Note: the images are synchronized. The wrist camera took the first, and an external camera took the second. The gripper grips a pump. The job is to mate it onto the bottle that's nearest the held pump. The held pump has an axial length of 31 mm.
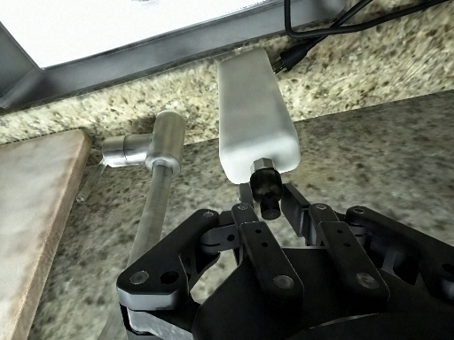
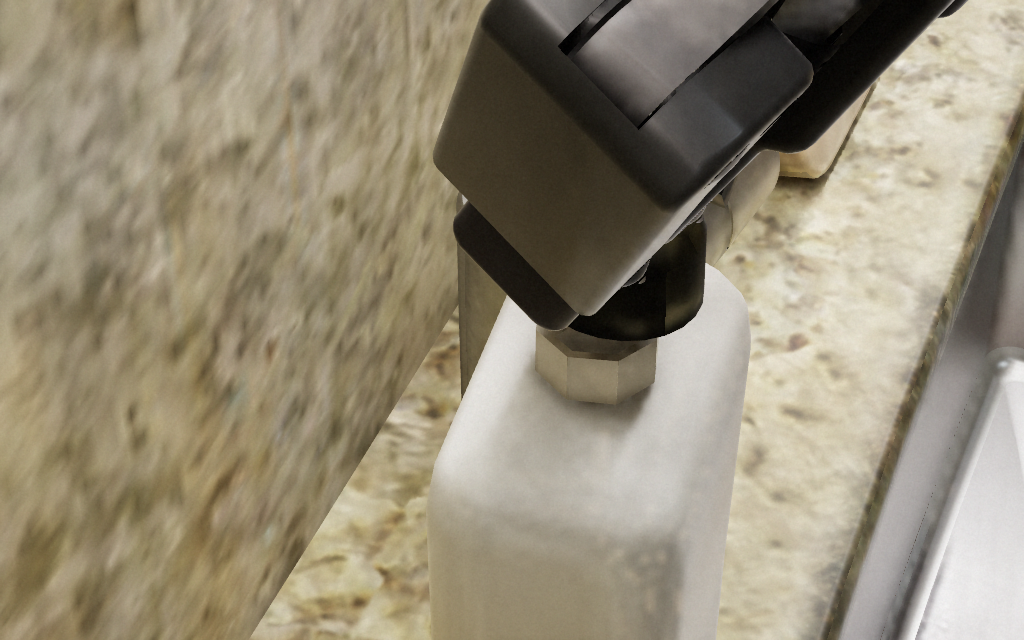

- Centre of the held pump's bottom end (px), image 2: (618, 289)
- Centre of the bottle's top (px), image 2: (598, 317)
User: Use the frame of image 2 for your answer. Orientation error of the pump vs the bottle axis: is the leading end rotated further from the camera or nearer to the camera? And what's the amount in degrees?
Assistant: Nearer, 1°
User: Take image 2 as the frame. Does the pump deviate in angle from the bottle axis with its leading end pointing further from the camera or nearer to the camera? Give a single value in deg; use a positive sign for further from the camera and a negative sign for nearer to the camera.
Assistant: -1
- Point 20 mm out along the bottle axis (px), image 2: (602, 216)
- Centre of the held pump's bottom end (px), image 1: (265, 179)
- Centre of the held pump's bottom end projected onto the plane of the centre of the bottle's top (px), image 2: (616, 323)
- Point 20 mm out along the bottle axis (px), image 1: (267, 195)
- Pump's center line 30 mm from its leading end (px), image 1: (271, 214)
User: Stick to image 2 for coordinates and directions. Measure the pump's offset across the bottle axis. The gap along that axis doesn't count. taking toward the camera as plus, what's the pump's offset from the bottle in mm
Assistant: +1.2 mm
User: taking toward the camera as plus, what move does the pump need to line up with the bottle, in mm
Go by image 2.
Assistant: -1.2 mm
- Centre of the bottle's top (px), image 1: (264, 174)
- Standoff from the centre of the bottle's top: 0.70 cm
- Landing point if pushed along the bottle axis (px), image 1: (263, 172)
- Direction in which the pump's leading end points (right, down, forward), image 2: [0.02, 0.75, 0.66]
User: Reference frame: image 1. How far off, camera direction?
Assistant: 3.0 mm too close to the camera.
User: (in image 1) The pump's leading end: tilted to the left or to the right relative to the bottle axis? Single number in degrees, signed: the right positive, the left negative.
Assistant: 1
